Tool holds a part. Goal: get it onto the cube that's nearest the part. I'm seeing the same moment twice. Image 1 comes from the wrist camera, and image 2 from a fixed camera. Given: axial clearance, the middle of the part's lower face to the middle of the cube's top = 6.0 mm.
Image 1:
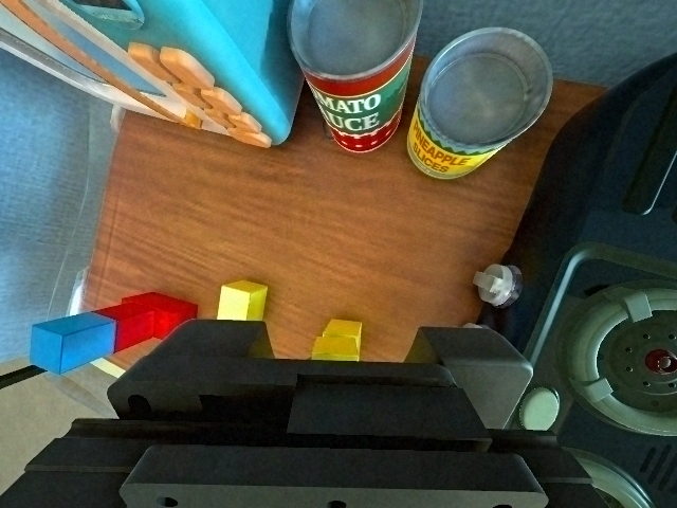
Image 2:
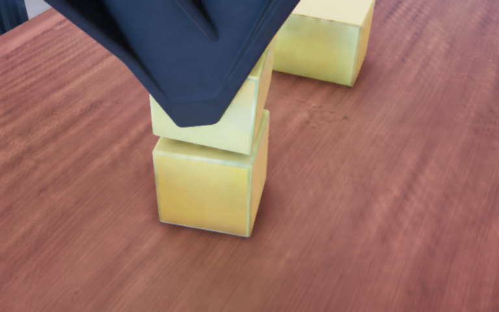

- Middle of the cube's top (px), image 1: (339, 351)
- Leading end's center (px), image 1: (334, 355)
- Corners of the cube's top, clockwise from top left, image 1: (322, 331), (358, 335), (357, 372), (321, 367)
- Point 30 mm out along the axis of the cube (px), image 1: (331, 375)
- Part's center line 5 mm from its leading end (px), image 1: (334, 358)
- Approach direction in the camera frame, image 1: [0.18, -0.04, 0.98]
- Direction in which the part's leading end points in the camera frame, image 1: [-0.01, 0.04, 1.00]
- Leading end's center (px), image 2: (214, 107)
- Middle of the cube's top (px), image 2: (213, 129)
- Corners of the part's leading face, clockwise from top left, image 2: (181, 64), (270, 82), (251, 156), (151, 135)
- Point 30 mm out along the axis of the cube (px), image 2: (212, 39)
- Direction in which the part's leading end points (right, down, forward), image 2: [-0.07, 0.62, 0.78]
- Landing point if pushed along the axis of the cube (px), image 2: (214, 123)
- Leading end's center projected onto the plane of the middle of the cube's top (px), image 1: (336, 351)

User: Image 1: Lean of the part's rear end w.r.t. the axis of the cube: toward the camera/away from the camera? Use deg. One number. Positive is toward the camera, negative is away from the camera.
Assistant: 8.2

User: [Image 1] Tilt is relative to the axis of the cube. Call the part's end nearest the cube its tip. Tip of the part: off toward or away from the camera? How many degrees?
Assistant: Away, 8.2°

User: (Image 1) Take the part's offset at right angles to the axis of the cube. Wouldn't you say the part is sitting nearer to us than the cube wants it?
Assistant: No

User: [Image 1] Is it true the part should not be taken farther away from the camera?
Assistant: Yes

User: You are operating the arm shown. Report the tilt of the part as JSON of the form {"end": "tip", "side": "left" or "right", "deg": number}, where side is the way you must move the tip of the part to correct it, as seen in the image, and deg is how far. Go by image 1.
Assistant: {"end": "tip", "side": "right", "deg": 9.0}

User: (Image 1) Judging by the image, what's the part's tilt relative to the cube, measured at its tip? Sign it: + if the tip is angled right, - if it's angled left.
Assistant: -9.0°

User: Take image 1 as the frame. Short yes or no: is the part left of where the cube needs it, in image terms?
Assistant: Yes

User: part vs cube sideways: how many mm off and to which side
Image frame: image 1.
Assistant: 2.3 mm, left

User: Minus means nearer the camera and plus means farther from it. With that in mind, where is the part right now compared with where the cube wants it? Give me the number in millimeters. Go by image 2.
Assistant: +2.6 mm

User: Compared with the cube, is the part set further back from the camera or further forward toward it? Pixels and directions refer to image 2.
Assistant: Further back
